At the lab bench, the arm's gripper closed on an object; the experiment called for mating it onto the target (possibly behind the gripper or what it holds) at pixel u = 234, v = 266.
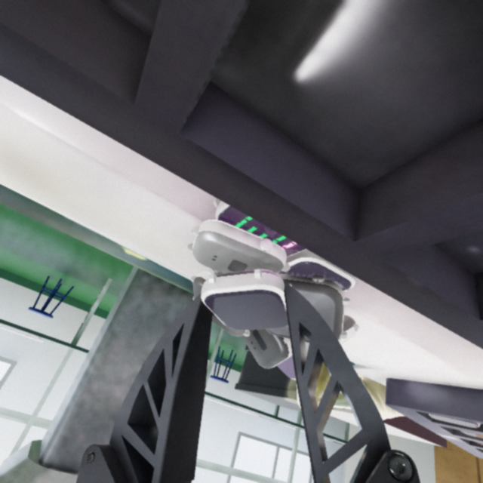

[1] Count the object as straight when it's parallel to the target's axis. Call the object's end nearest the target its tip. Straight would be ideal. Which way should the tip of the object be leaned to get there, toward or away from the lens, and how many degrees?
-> Toward the lens, 6.8°
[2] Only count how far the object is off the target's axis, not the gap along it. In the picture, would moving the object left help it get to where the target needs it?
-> Yes
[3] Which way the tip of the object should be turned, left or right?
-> It should be turned to the right.
